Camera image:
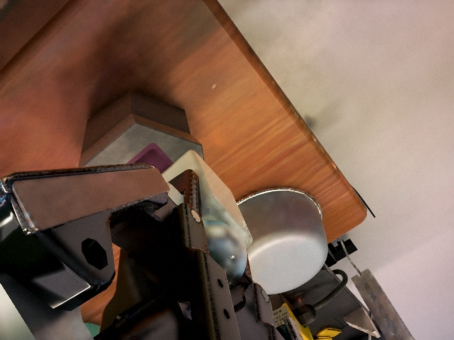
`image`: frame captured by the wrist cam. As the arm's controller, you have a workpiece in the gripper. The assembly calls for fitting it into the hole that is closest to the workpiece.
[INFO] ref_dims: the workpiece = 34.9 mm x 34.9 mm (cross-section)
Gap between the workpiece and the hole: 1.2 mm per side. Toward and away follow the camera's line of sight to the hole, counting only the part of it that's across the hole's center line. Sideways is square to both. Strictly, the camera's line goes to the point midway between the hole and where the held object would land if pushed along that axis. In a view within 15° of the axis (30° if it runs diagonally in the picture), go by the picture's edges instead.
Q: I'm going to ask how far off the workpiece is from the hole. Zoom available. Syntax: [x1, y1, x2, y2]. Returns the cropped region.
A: [100, 70, 330, 300]
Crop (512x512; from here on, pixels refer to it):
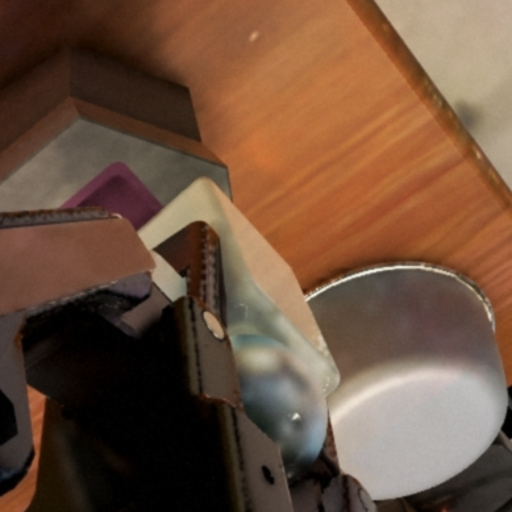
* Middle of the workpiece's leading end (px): (196, 270)
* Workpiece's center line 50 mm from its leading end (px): (230, 365)
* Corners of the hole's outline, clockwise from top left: (6, 264), (118, 171), (206, 268), (103, 356)

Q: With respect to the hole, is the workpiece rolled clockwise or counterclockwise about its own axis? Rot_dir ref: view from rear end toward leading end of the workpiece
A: Counterclockwise

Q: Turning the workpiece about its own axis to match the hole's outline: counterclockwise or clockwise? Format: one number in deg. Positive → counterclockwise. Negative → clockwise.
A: -2
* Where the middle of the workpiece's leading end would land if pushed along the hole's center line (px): (176, 236)
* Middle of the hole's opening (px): (110, 266)

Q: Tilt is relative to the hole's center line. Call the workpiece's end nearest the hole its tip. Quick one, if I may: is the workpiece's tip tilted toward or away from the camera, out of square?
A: Away

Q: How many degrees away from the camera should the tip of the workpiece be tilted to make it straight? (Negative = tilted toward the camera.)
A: -2°
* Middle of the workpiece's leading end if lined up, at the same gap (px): (123, 304)
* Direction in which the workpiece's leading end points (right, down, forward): [-0.23, -0.30, 0.93]

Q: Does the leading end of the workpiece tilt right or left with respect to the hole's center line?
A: Right

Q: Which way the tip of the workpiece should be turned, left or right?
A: It should be turned to the left.

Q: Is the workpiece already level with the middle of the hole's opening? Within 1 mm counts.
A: No
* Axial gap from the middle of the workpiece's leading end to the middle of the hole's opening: 26.0 mm
